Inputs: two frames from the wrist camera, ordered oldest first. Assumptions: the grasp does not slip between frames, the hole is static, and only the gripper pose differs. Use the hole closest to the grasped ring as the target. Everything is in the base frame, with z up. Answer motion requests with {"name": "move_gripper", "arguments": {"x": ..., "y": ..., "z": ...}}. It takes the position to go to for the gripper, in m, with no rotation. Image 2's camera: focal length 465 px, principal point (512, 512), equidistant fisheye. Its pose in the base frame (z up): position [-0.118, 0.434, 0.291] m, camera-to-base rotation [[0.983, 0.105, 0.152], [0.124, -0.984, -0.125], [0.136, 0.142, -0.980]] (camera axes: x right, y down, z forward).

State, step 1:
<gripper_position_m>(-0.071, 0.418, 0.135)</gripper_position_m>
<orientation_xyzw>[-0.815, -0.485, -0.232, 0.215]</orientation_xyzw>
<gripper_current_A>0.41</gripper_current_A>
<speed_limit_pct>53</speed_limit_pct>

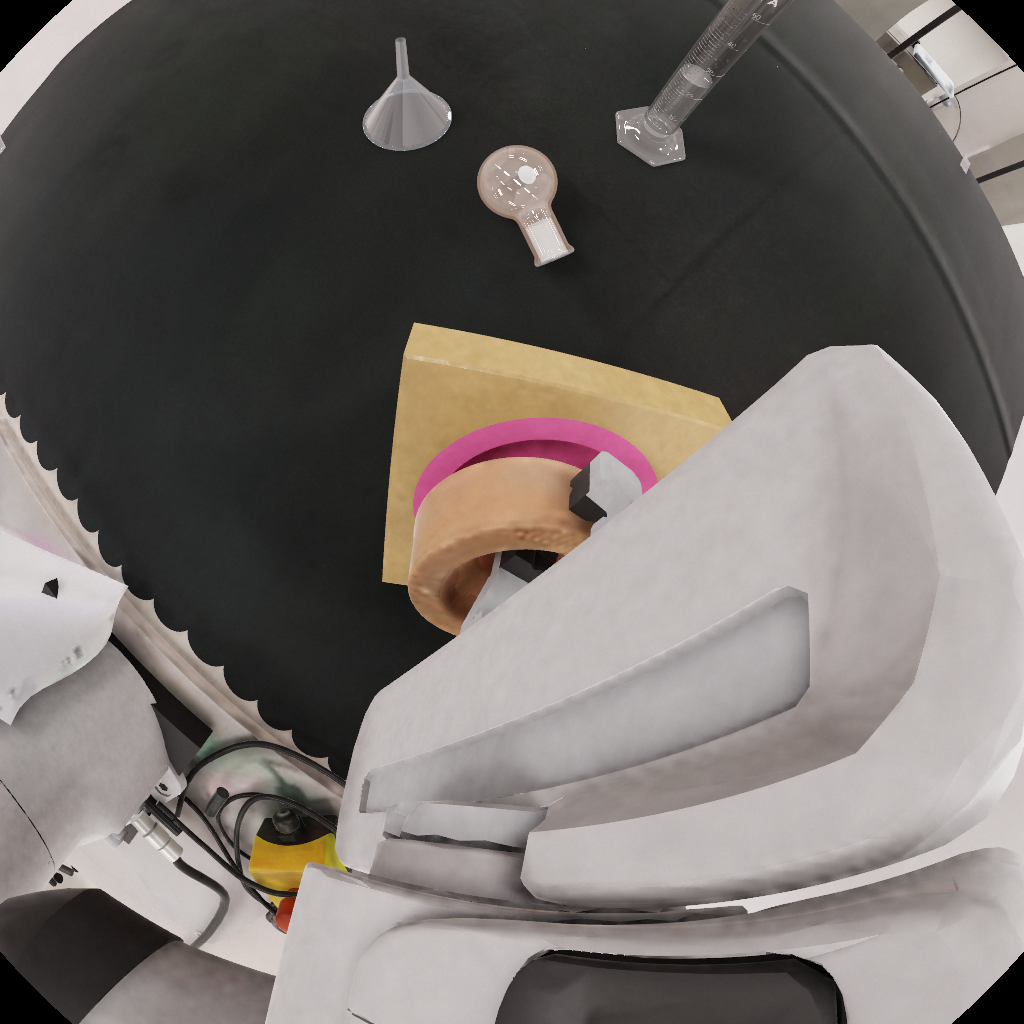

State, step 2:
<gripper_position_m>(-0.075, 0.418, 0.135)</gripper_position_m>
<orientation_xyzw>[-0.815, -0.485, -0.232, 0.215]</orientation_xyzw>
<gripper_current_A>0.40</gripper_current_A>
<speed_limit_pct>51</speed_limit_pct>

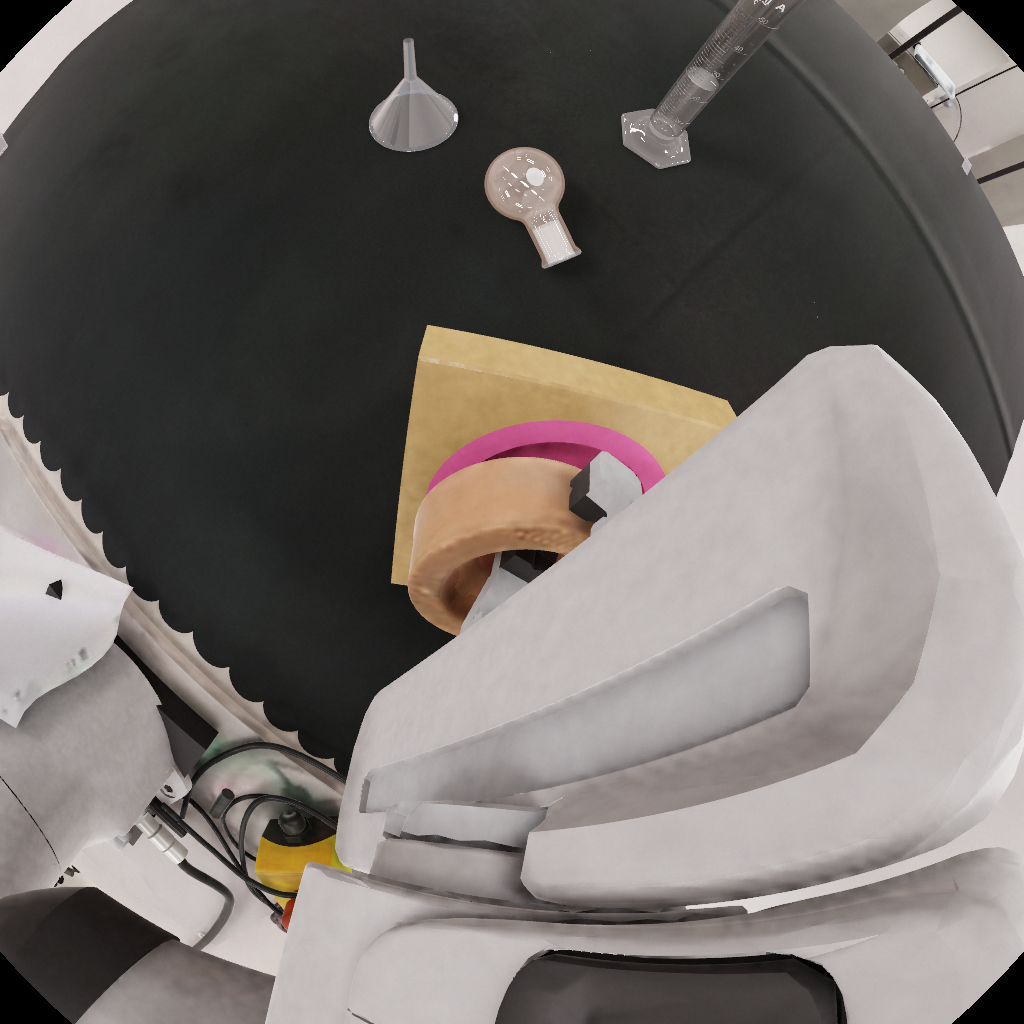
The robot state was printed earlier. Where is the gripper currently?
(-0.075, 0.418, 0.135)
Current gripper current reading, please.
0.40 A
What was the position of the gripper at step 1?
(-0.071, 0.418, 0.135)
